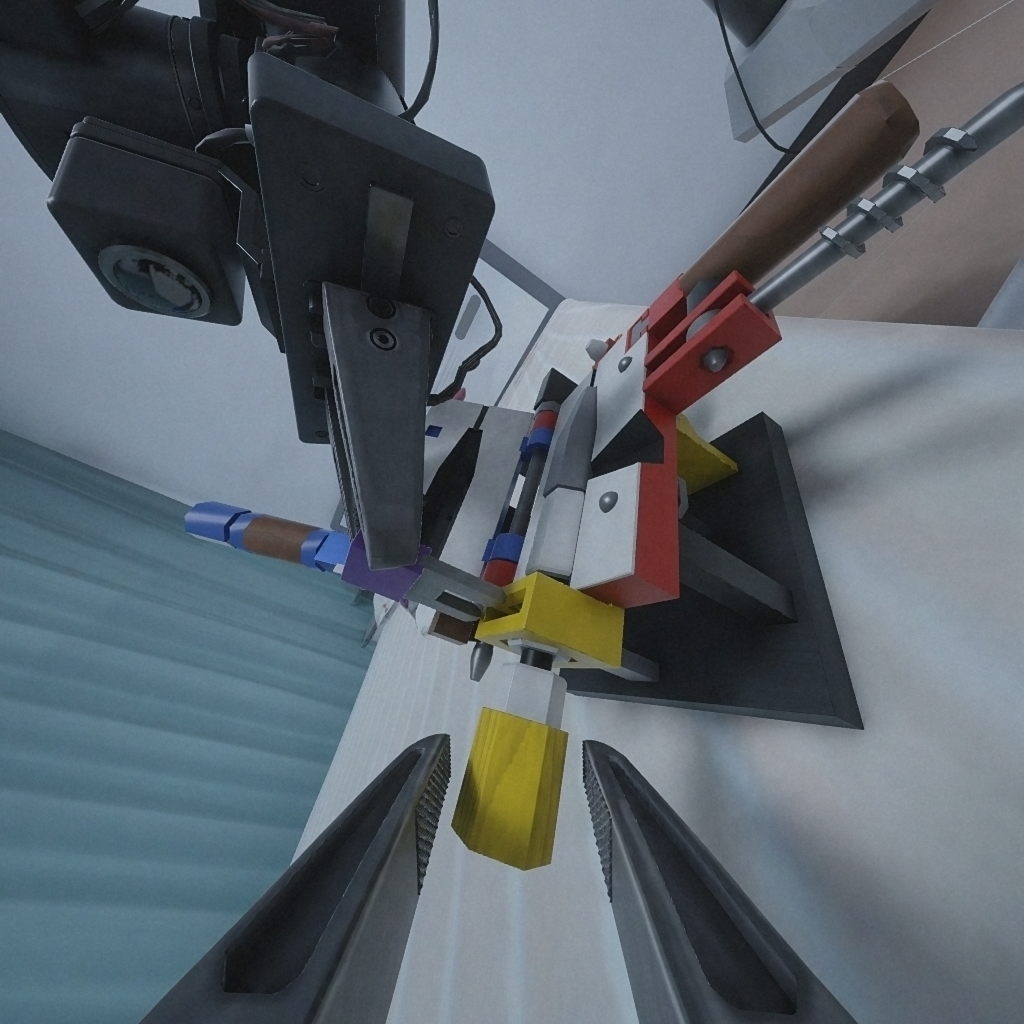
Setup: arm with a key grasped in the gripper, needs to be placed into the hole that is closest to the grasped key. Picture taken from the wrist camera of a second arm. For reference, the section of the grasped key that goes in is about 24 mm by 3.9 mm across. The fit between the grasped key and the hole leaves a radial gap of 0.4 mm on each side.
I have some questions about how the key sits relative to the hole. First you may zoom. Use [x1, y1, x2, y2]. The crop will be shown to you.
[280, 400, 590, 710]
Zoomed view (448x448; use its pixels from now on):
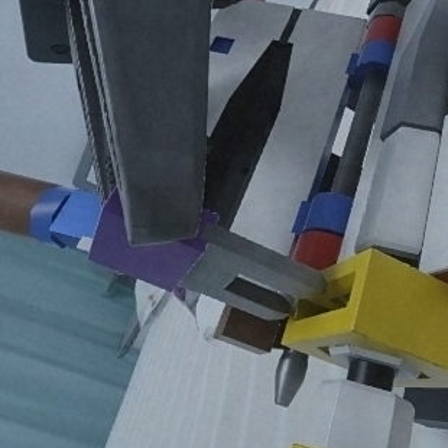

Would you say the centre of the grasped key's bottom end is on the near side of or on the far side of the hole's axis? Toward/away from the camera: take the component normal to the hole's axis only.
Far side

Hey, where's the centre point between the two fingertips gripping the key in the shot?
(152,252)

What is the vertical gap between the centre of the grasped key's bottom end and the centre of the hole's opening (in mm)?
1 mm

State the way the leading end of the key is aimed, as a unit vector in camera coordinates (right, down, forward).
[0.85, 0.45, 0.27]

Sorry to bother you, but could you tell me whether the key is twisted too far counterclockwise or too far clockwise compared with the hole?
Counterclockwise

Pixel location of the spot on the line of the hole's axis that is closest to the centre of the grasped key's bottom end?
(318,297)

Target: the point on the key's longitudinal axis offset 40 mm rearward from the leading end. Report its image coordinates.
(117,223)

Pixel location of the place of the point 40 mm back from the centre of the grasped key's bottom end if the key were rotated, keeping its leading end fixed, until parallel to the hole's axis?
(116,225)

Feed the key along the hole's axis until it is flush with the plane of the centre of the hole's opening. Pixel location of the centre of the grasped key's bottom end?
(307,304)

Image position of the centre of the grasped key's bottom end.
(304,302)

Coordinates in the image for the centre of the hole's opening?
(321,298)

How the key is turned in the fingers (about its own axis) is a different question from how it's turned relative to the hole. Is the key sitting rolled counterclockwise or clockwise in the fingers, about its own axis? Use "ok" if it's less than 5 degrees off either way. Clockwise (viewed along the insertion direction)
Counterclockwise

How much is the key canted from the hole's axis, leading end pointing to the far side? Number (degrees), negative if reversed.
0
